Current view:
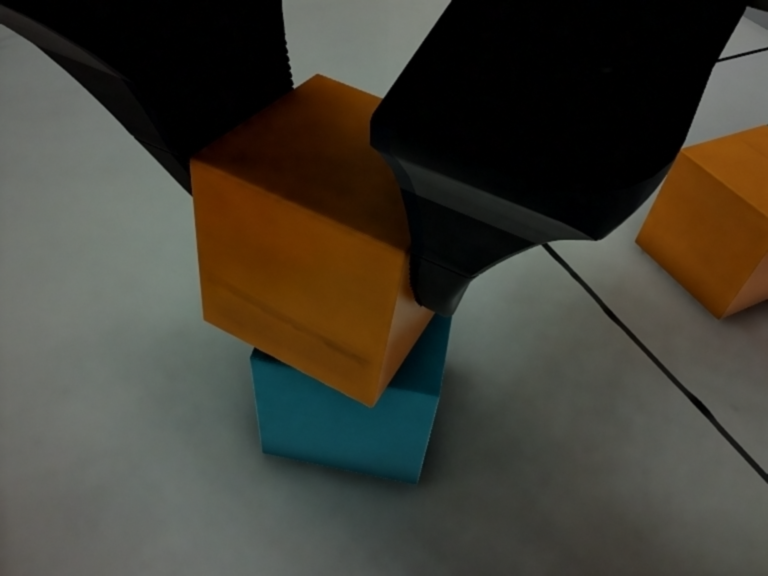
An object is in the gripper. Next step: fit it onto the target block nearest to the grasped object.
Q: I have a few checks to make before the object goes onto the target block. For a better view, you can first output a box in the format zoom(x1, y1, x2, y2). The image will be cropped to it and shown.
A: zoom(50, 0, 520, 470)
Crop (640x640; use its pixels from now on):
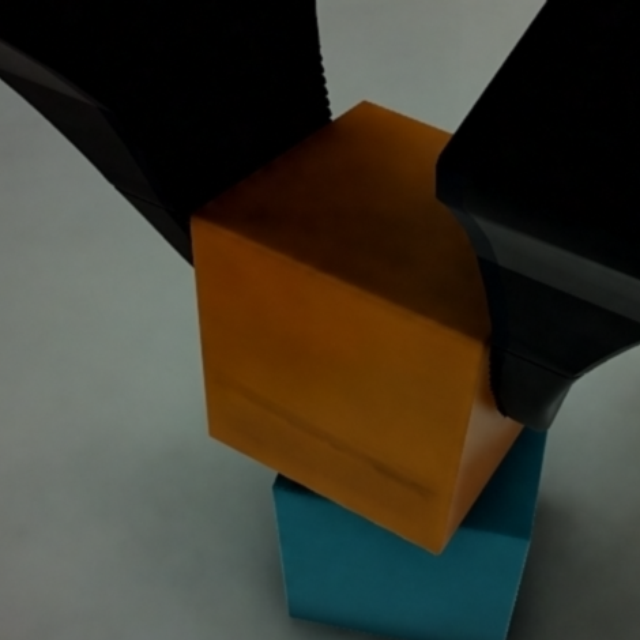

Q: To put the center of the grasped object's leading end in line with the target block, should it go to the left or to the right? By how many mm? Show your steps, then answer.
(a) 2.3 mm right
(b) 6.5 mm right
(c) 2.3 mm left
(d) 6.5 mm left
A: Lower end at (387,414), target block at (427,417)
Gap along the axis ≈ 3.1 mm
Pushed straight on, it lands at (386,426)
Its miss has a component of 39.6 px to the left
Scale that way ≈ 6.07 px/mm
Offset = 39.6 / 6.07 = 6.5 mm
=> b

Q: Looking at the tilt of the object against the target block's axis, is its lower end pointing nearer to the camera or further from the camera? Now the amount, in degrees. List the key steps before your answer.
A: If it were straight, the object would be seen about 41° from end-on
It's seen about 44° from end-on
Its tail end leans 44 - 41 = 3° further from the camera, so its lower end points nearer to the camera
=> 3° nearer

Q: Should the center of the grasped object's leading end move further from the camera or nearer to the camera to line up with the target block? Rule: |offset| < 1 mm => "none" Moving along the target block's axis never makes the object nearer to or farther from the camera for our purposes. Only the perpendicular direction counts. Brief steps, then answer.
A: Lower end at (387,414), target block at (427,417)
Gap along the axis ≈ 3.1 mm
Pushed straight on, it lands at (386,426)
Its miss has a component of 11.0 px nearer to the camera
Scale that way ≈ 4.58 px/mm
Offset = 11.0 / 4.58 = 2.4 mm
=> further

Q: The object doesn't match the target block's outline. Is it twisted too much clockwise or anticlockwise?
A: clockwise

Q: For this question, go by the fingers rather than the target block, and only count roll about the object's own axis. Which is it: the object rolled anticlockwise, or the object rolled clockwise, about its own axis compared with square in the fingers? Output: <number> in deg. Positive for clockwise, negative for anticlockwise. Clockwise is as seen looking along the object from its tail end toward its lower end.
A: 1

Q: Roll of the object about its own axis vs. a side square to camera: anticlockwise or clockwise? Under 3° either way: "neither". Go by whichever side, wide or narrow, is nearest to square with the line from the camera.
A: clockwise

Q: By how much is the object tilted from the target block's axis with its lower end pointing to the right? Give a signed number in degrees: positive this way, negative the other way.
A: -4
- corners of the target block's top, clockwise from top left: (342,316), (560,357), (531,542), (269,489)
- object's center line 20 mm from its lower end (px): (399,319)
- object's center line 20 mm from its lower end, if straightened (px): (390,322)
